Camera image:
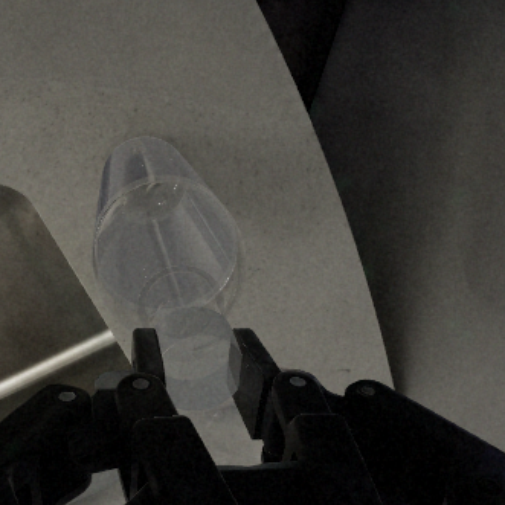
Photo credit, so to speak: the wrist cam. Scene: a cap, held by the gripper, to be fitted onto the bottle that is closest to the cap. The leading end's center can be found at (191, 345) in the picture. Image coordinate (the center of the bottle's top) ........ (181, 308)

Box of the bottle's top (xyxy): [137, 266, 224, 346]
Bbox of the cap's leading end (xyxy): [148, 306, 233, 380]
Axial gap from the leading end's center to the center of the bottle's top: 22 mm
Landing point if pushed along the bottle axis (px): (183, 316)
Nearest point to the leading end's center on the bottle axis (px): (189, 336)

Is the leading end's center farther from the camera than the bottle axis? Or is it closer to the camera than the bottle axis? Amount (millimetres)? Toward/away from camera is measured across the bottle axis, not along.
Farther, 3 mm

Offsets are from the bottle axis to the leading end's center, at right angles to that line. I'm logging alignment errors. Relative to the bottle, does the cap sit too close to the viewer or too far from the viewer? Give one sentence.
It sits too far from the viewer.

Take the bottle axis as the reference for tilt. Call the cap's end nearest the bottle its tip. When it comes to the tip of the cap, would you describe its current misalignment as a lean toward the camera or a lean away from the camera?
Toward

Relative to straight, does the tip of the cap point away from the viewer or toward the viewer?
toward
